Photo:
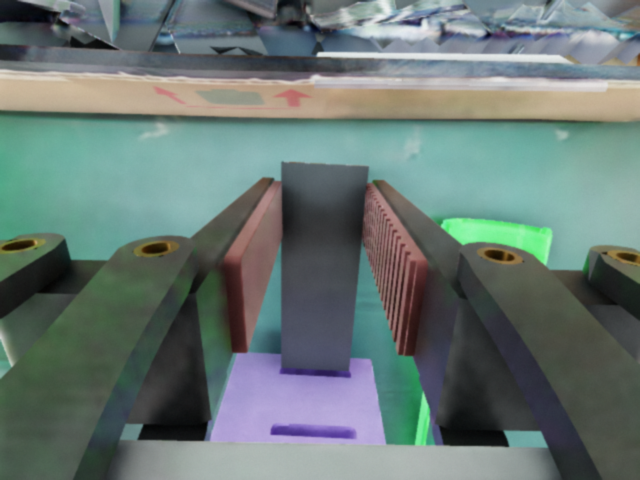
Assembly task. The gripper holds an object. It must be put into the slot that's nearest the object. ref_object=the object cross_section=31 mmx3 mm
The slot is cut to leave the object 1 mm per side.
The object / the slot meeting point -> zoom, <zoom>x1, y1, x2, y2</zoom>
<zoom>180, 150, 510, 480</zoom>
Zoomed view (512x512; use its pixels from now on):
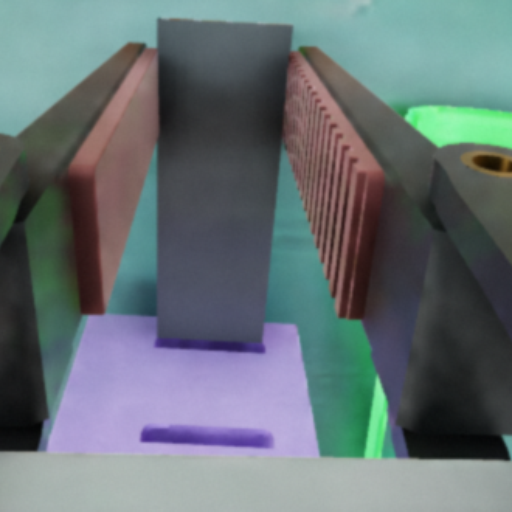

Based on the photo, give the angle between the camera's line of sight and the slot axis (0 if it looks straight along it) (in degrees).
44.1°

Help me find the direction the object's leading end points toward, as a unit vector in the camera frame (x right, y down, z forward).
[-0.04, 0.92, 0.38]

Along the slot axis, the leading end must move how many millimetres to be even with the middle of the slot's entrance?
3.0 mm

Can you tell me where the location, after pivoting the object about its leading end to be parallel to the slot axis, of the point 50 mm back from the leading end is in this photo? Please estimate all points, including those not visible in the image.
[221, 191]

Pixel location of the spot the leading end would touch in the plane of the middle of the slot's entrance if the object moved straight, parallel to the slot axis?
[209, 344]

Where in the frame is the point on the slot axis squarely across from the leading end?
[210, 336]

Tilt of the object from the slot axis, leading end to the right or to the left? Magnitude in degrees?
Right, 1.3°

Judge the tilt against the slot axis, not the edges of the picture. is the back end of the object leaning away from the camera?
yes

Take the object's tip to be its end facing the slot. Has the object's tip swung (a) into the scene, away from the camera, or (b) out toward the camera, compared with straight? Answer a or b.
b

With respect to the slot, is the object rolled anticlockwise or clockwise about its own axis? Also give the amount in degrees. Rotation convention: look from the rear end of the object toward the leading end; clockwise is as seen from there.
Clockwise, 1.0°
